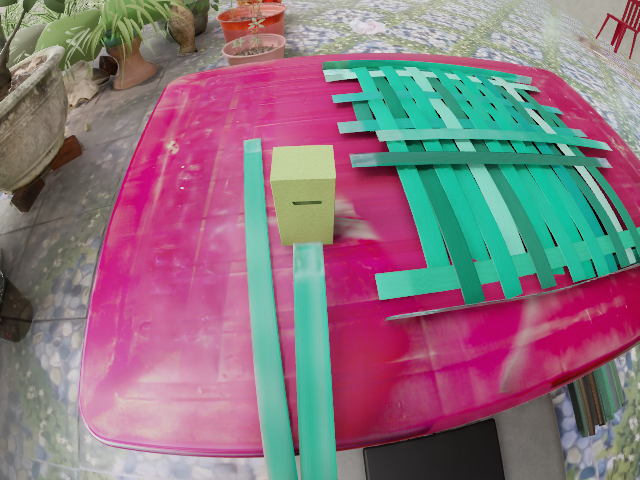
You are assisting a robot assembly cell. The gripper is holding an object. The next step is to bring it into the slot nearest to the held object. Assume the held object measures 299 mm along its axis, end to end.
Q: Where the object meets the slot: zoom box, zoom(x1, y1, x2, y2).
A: zoom(220, 180, 390, 350)
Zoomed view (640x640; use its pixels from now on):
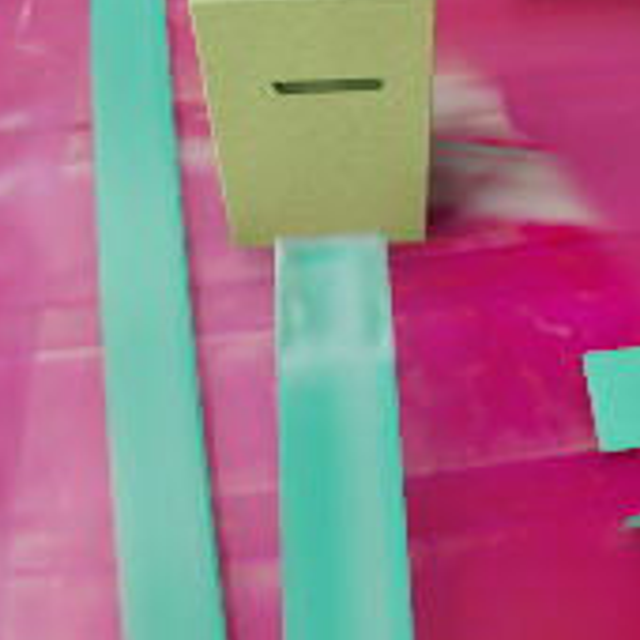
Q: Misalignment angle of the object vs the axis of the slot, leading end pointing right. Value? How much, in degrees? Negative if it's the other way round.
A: -1
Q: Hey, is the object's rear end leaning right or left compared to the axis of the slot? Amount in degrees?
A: 1° right
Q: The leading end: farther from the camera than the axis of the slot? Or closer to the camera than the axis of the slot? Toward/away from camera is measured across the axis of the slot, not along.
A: farther
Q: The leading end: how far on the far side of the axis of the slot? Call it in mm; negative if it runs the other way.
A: +6.5
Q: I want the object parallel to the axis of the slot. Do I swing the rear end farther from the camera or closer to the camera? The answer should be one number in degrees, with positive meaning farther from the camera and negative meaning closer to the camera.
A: -4
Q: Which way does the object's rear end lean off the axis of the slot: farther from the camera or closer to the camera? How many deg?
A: 4° farther
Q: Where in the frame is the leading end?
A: [330, 232]
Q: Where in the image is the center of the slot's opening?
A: [330, 86]
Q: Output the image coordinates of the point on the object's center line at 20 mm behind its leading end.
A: [334, 363]
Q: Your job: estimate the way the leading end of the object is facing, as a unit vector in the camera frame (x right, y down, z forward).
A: [-0.05, -0.86, 0.51]
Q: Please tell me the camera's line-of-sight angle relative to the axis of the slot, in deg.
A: 49
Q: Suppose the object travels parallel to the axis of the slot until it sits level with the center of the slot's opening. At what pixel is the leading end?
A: [328, 115]
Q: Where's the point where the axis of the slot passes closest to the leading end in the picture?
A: [332, 205]
